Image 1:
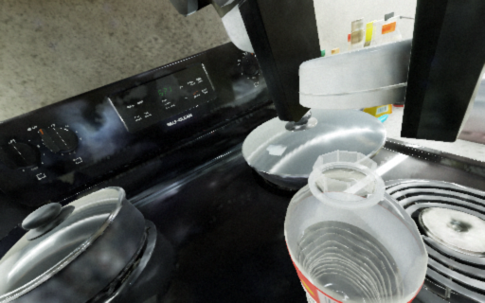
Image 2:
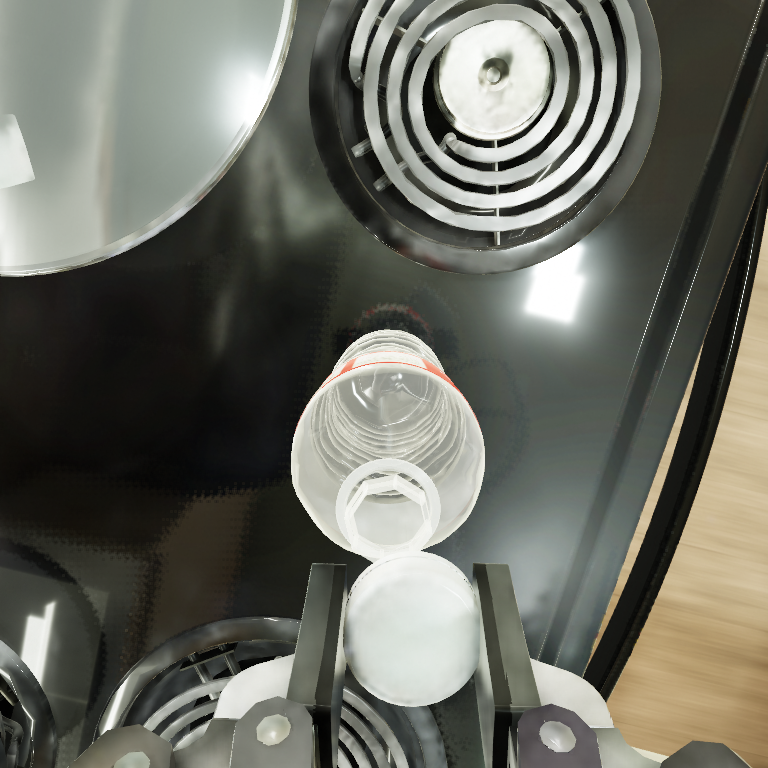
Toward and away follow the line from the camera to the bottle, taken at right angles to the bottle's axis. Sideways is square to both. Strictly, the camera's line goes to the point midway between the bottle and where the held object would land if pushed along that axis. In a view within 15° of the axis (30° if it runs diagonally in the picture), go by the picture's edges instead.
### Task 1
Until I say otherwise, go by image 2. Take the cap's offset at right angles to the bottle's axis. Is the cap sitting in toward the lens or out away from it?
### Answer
out
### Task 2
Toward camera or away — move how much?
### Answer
5.9 mm toward the camera.
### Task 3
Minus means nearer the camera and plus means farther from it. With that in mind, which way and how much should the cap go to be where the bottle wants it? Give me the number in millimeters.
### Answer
-5.9 mm
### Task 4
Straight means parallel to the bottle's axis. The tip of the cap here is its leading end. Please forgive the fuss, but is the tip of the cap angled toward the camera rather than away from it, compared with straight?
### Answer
No
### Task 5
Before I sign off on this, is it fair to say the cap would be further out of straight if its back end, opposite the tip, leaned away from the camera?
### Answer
No
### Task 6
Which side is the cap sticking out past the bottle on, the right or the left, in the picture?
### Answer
right
